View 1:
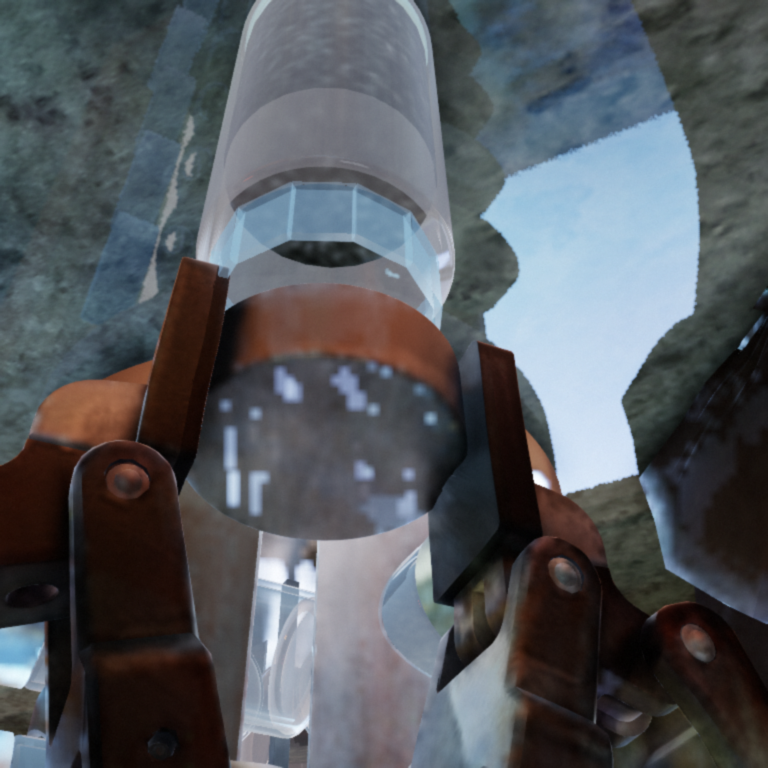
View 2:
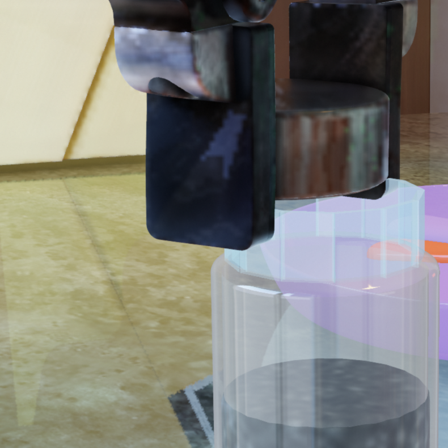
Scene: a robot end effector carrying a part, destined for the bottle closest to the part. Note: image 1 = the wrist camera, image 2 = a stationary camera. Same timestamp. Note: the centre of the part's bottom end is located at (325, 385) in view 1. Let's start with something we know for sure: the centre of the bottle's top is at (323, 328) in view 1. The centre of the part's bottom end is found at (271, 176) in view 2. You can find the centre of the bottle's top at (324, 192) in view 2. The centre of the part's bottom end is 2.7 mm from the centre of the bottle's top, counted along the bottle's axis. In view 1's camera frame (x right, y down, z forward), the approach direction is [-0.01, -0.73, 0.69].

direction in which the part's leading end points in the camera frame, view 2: [-0.01, 0.98, 0.20]
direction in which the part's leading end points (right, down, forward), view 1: [-0.02, -0.72, 0.70]
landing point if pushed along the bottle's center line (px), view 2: (272, 190)
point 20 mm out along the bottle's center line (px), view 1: (318, 427)
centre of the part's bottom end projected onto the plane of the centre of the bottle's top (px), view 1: (326, 372)

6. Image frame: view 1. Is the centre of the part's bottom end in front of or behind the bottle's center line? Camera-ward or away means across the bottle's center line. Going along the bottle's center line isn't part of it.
behind

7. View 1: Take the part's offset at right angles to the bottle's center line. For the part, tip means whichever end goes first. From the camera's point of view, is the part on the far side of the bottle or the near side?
The far side

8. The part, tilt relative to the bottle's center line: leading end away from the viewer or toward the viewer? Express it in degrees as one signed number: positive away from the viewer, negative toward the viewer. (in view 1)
0.9
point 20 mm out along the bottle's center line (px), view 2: (324, 84)

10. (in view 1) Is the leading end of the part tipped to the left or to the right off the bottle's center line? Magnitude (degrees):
0.2° left
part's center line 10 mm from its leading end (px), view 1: (323, 432)

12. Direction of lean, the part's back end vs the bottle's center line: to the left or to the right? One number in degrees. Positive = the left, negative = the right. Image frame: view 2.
-0.8

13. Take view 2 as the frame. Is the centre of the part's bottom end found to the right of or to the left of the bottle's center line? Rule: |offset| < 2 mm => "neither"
left
